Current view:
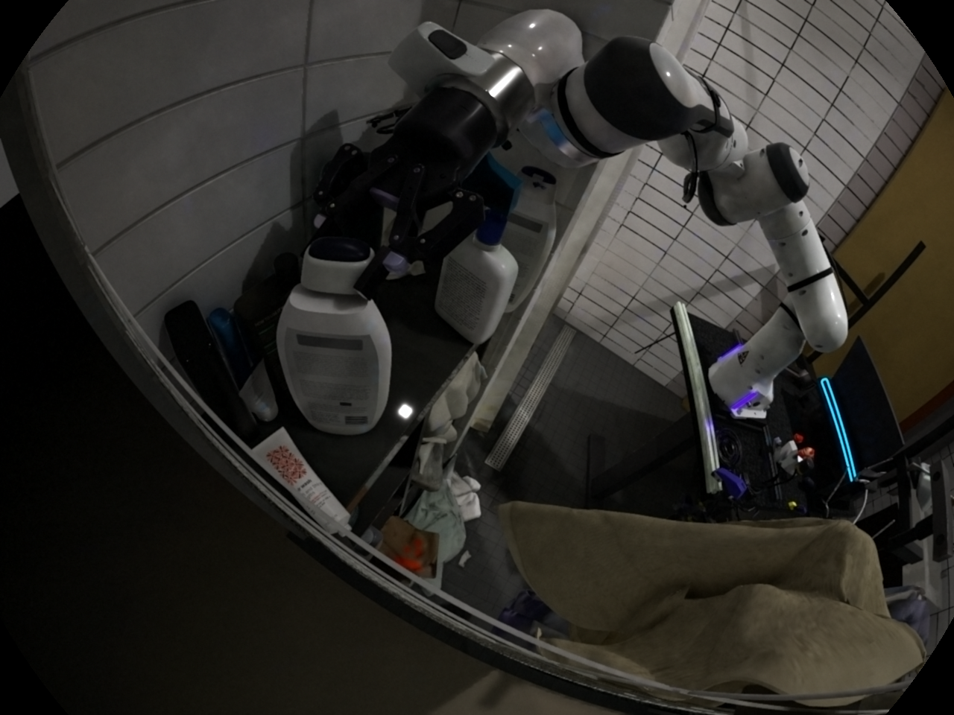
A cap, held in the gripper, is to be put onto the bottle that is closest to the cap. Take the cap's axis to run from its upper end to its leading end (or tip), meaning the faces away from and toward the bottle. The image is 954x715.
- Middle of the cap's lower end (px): (339, 279)
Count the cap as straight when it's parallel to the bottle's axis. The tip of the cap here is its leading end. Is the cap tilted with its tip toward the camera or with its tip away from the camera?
It's tilted 3° with its tip toward the camera.
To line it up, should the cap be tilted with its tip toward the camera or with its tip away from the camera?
Tilt it 3° with its tip away from the camera.
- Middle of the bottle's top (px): (328, 296)
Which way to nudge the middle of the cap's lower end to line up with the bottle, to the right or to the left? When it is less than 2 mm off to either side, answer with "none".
Left
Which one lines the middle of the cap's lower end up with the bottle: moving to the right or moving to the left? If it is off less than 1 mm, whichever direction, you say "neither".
Left
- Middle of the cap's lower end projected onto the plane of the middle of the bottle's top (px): (339, 284)
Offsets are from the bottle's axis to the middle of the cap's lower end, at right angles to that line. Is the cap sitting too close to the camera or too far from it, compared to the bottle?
Too far
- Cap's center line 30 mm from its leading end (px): (339, 246)
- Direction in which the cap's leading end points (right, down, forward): [-0.24, 0.62, 0.75]
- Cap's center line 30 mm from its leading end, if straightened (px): (338, 248)
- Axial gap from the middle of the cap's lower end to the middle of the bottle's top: 5.9 mm
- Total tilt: 3°
